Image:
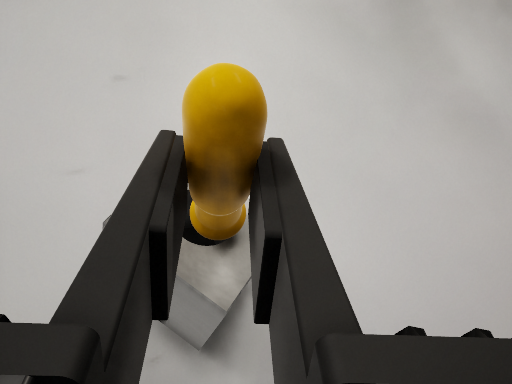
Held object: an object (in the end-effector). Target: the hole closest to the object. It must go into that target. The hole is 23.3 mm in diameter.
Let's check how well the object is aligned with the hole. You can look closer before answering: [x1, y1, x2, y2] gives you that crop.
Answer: [130, 30, 390, 290]
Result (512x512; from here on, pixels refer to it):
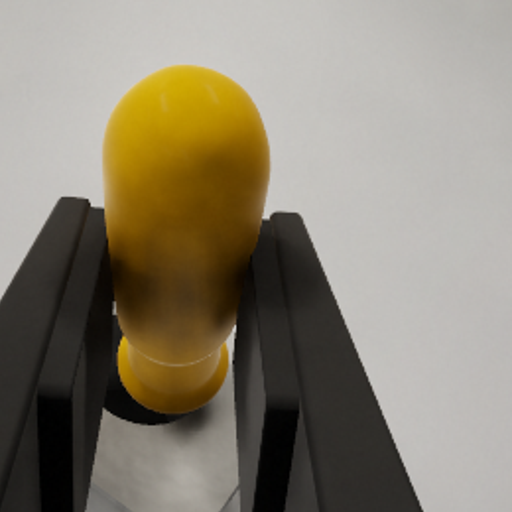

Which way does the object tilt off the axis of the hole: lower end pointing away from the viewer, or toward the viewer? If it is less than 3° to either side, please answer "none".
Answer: Away

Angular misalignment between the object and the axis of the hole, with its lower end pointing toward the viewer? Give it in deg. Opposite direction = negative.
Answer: -14.6

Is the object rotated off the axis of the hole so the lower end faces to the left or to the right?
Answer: Right

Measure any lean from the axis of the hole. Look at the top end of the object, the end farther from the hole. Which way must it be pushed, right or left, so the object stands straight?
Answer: Right
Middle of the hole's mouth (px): (146, 365)
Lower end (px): (173, 363)
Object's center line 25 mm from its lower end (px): (176, 310)
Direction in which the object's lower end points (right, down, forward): [-0.10, 0.37, 0.92]
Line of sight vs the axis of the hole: 31.5°
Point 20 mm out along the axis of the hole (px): (170, 303)
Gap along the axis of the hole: 2 mm
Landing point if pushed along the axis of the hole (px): (170, 370)
